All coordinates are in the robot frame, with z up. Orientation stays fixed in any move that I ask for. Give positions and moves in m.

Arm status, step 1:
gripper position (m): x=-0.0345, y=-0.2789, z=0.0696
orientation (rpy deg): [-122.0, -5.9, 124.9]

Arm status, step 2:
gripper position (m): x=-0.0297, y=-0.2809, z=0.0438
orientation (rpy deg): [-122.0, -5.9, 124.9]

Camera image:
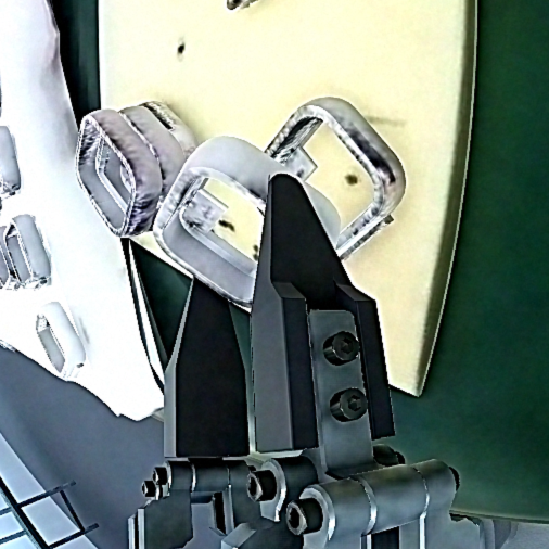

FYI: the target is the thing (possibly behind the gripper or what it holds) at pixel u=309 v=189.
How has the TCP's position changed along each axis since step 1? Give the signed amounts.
x=0.0048, y=-0.0020, z=-0.0258
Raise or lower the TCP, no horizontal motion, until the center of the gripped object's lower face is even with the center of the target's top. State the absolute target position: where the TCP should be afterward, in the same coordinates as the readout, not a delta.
x=-0.0297, y=-0.2809, z=0.0182
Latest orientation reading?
[-122.0, -5.9, 124.9]
